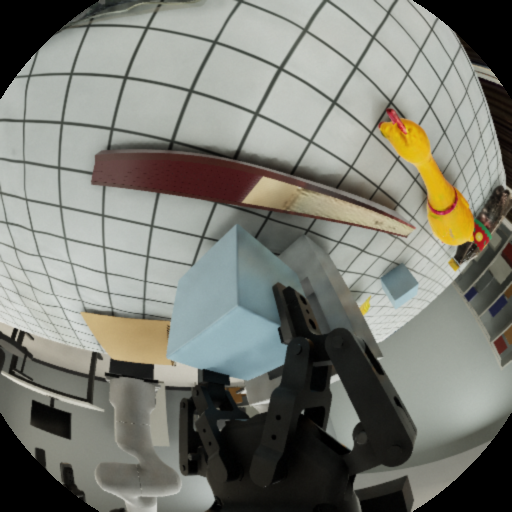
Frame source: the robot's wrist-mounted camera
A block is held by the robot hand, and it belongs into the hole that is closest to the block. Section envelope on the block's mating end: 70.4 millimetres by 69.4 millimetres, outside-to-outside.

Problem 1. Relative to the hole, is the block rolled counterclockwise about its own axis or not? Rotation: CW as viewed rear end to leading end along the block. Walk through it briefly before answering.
Across its leading end, its midline runs from (244, 344) to (309, 304)
Matched to the hole, that would run from (243, 343) to (309, 305)
So it's rolled about 2° counterclockwise
Answer: Yes
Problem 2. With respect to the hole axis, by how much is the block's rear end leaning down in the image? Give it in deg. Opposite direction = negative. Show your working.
Leading end at (273, 327)
50 mm back along its center line: (224, 303)
If it were straight, that would be at (222, 313)
The difference has a component of 11.3 px up in the image
At about 1.51 px/mm, that's 11.3 / 1.51 = 7.5 mm
Its rear end leans asin(7.5 / 50) = 9° that way, so its leading end points down in the image
Answer: -9
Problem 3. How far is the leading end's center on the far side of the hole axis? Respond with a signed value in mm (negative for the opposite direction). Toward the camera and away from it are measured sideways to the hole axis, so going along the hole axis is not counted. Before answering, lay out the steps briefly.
Leading end at (273, 327), hole at (289, 330)
Gap along the axis ≈ 19.6 mm
Pushed straight in, it lands at (289, 330)
Its miss has a component of 0.1 px farther from the camera
Scale that way ≈ 0.89 px/mm
Offset = 0.1 / 0.89 = 0.1 mm
Answer: 0.1
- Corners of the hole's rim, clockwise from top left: (254, 315), (307, 276), (338, 348), (269, 380)
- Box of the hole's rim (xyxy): [254, 276, 338, 380]
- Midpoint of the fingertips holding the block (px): (243, 320)
